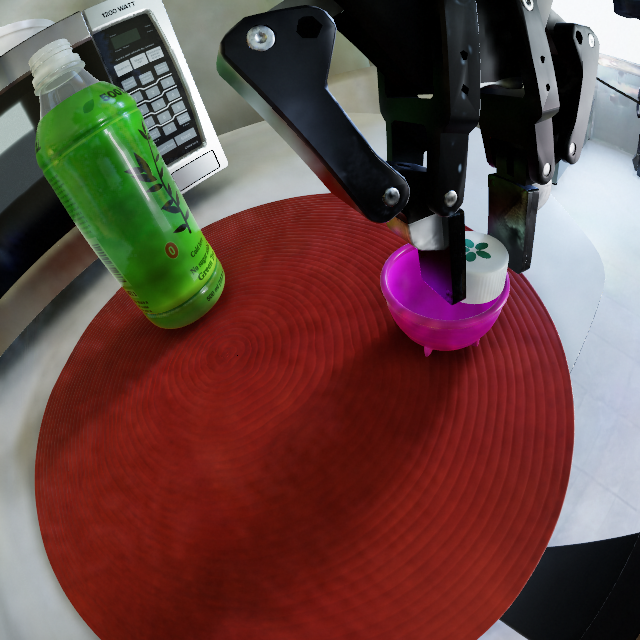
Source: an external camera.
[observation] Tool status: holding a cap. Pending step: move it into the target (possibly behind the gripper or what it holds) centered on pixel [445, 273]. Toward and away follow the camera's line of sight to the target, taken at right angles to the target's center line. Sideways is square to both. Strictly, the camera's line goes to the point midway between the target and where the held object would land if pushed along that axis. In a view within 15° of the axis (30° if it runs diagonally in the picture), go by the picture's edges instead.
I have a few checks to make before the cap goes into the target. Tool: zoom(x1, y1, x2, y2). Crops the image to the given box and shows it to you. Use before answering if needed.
zoom(340, 180, 610, 450)
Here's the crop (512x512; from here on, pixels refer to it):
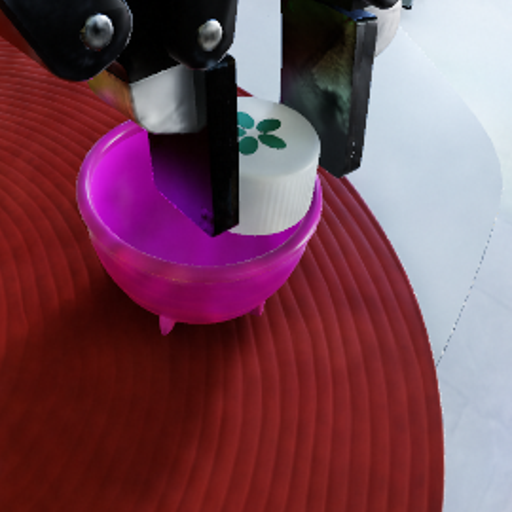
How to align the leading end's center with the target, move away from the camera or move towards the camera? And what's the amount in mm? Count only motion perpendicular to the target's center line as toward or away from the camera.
Away, 5.0 mm
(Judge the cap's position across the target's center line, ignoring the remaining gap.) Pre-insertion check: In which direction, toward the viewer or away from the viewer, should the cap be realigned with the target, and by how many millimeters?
Away from the viewer, 5.0 mm
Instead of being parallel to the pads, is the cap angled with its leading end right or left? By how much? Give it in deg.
0°
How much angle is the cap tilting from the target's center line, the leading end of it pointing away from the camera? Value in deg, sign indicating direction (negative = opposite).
-2
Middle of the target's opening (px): [199, 176]
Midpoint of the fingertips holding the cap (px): [259, 183]
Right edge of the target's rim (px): [311, 188]
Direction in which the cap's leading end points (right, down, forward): [0.24, 0.66, 0.71]
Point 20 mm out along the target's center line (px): [201, 107]
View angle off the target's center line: 48°
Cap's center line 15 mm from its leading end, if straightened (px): [252, 137]
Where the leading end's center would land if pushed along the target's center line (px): [246, 196]
